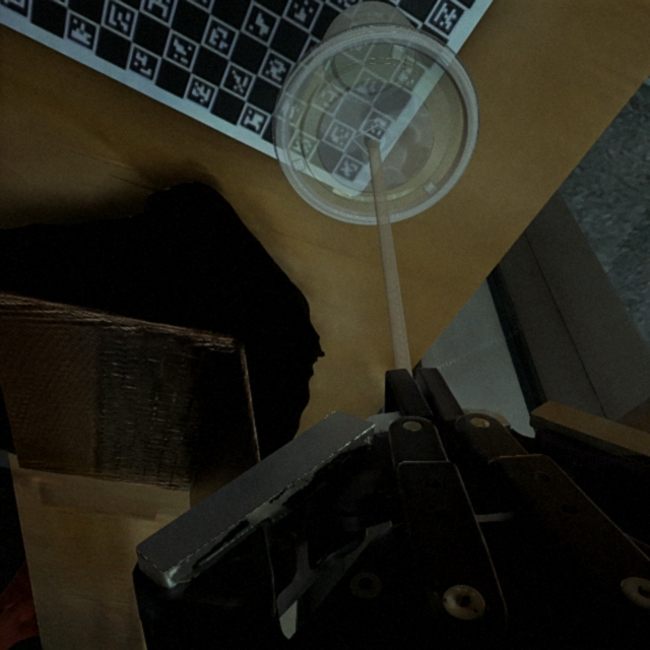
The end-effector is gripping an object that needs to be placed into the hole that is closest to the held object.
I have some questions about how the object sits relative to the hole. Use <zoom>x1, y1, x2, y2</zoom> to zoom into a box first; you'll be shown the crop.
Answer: <zoom>320, 110, 430, 220</zoom>
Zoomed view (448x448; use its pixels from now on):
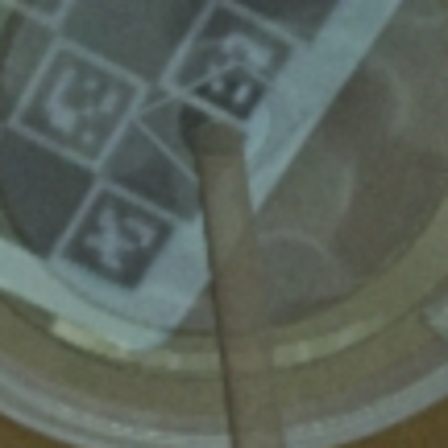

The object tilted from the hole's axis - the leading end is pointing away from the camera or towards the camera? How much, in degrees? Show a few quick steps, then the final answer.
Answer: If it were straight, the object would be seen about 27° from end-on
It's seen about 39° from end-on
Its rear end leans 39 - 27 = 12° away from the camera, so its leading end points towards the camera
So: 12° towards

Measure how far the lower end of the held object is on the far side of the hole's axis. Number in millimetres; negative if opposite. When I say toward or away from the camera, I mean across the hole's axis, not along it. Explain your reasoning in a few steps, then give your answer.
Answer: Leading end at (217, 139), hole at (216, 135)
Gap along the axis ≈ 1.3 mm
Pushed straight in, it lands at (216, 133)
Its miss has a component of 1.4 px towards the camera
Scale that way ≈ 7.76 px/mm
Offset = 1.4 / 7.76 = 0.2 mm
So: -0.2

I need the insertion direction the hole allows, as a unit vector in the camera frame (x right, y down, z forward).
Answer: [0.01, -0.72, 0.69]

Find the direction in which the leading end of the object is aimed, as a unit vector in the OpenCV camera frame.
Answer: [-0.04, -0.85, 0.52]
